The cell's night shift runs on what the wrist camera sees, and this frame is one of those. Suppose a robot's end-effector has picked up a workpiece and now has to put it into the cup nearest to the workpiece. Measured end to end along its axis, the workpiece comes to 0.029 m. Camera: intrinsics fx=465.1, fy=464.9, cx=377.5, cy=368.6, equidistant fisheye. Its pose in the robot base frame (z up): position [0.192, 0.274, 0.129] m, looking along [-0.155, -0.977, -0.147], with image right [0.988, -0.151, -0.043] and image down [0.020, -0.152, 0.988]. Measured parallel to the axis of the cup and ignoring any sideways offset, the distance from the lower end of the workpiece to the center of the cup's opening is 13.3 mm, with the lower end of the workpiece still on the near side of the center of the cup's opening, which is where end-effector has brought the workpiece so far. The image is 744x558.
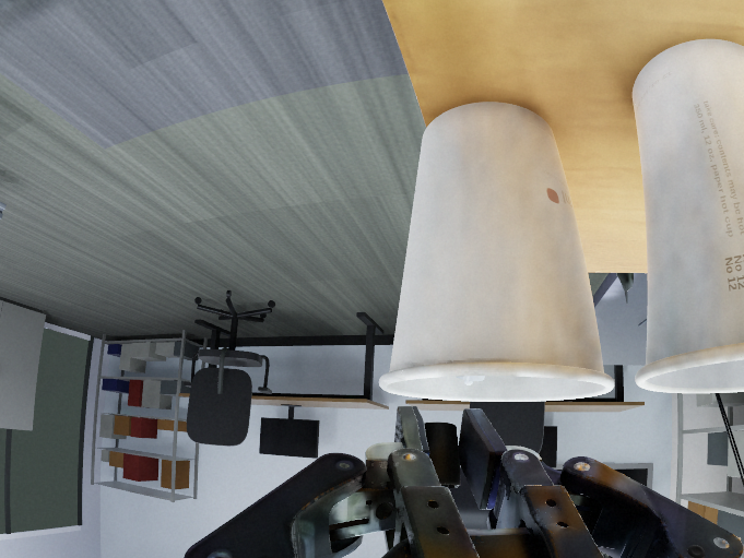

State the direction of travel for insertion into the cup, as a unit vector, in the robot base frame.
[0.00, 0.00, -1.00]
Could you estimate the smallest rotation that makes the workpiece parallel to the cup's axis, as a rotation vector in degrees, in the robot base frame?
[12, -3, 0]
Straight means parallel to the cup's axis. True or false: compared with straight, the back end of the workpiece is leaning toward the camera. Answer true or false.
true
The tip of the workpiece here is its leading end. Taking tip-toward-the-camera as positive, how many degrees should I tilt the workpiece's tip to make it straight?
12 degrees
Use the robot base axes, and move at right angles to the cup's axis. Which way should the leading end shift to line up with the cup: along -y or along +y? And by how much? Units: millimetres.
Can't tell exactly from this view: probably between 1.0 mm -y and 12.0 mm +y. A closer look or another angle would help.
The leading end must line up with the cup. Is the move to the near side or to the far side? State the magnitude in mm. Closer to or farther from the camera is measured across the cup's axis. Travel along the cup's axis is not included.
Unclear from this view: somewhere between 16.0 mm to the near side and 2.0 mm to the near side. A closer look or another angle would help.
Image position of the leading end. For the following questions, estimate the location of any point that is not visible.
[436, 426]
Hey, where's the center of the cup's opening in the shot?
[496, 391]
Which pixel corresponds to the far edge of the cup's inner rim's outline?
[490, 401]
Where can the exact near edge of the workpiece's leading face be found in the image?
[434, 421]
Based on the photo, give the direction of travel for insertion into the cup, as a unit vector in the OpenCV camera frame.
[0.04, -0.99, 0.15]
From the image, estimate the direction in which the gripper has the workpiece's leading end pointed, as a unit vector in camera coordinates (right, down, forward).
[0.03, -0.94, 0.35]
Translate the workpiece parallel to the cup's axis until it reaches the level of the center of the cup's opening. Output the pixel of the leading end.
[437, 391]
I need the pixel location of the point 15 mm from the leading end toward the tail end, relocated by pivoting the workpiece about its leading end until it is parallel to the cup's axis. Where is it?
[434, 465]
